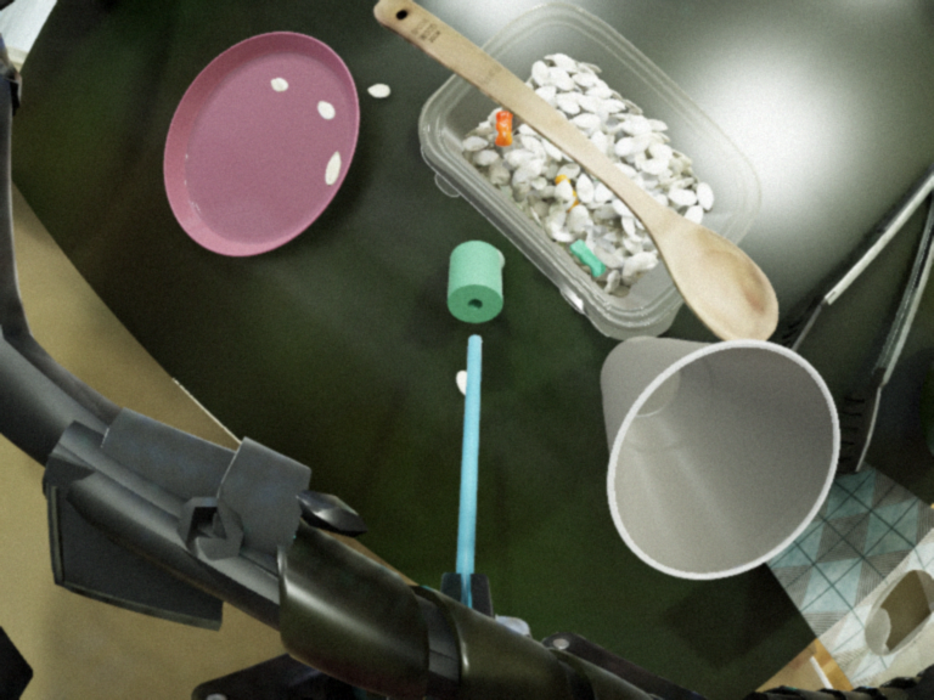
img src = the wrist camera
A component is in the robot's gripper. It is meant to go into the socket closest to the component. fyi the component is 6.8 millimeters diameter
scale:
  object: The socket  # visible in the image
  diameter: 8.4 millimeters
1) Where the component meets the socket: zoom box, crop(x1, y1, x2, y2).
crop(390, 260, 550, 420)
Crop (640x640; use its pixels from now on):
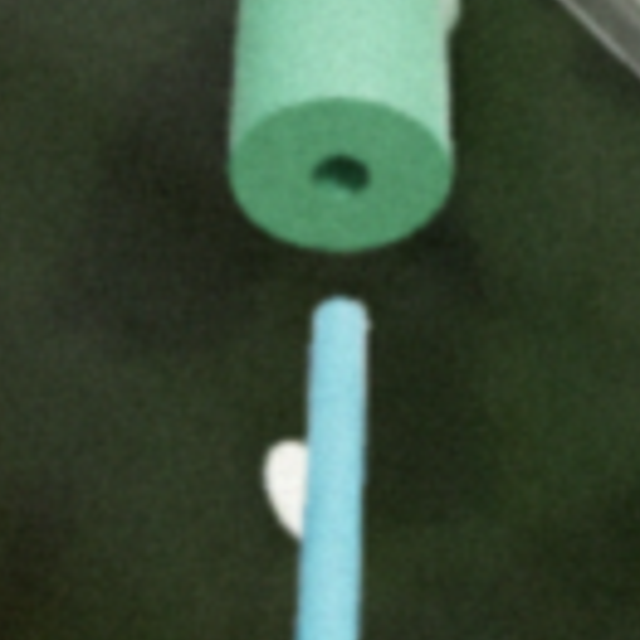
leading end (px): (340, 312)
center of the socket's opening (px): (340, 176)
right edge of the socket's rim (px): (370, 177)
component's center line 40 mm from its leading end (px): (329, 579)
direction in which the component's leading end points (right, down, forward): [0.04, -0.78, 0.62]
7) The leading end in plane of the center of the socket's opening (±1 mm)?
no
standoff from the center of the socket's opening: 30.5 mm
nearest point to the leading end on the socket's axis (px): (338, 343)
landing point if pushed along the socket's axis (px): (342, 145)
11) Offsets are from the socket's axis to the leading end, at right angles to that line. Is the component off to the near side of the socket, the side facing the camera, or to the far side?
near
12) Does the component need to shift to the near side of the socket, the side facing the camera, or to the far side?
far
